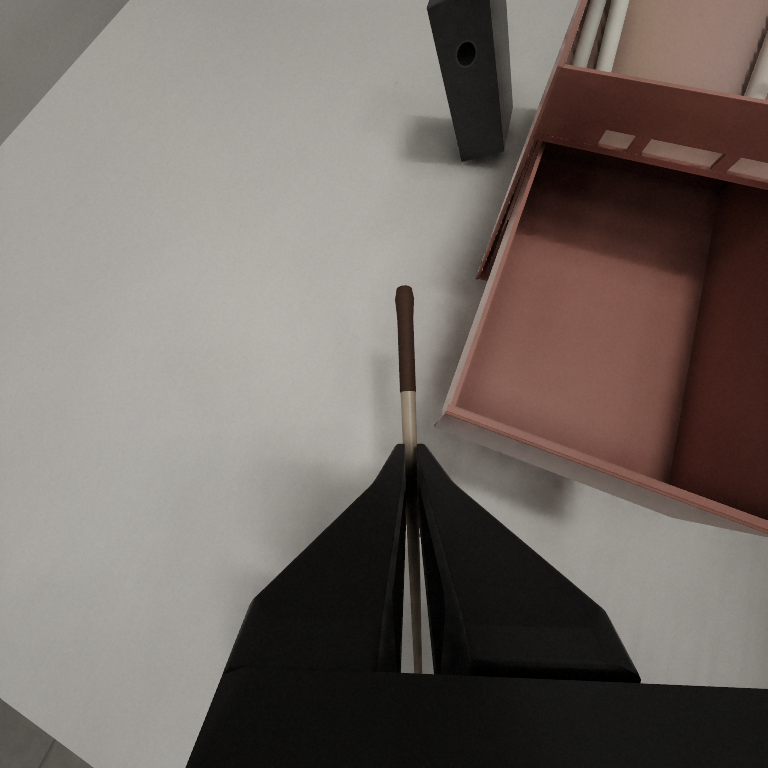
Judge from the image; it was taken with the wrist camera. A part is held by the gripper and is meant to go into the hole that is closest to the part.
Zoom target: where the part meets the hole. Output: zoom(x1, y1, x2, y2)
zoom(180, 0, 620, 440)
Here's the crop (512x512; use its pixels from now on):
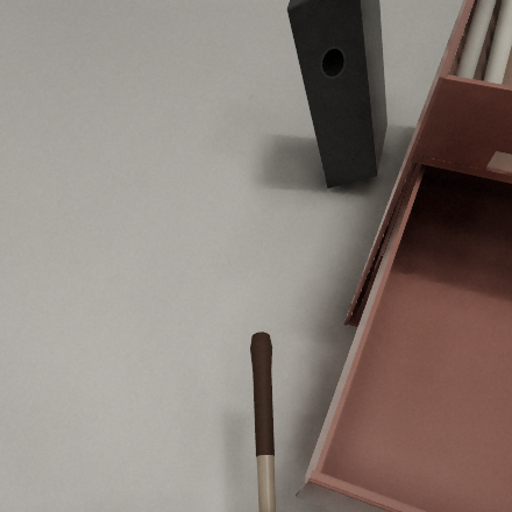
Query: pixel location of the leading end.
[260, 336]
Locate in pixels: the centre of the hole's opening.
[333, 63]
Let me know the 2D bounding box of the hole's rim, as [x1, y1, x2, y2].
[322, 48, 343, 76]
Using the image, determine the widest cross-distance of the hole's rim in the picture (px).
28
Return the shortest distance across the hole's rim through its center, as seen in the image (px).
21
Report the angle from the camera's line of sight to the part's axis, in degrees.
61
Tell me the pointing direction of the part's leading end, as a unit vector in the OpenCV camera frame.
[-0.02, -0.98, 0.21]
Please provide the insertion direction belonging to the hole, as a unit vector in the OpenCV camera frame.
[0.24, -0.94, 0.23]
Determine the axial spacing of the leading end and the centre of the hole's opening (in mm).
150.9
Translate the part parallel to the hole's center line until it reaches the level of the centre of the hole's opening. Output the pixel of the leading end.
[333, 58]
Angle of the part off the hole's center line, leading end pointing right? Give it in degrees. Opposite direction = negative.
-15
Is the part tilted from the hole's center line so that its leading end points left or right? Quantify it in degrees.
15 degrees left
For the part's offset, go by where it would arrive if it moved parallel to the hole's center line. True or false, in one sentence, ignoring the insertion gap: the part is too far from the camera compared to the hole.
False, it is not too far from the camera.
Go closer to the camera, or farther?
Farther.
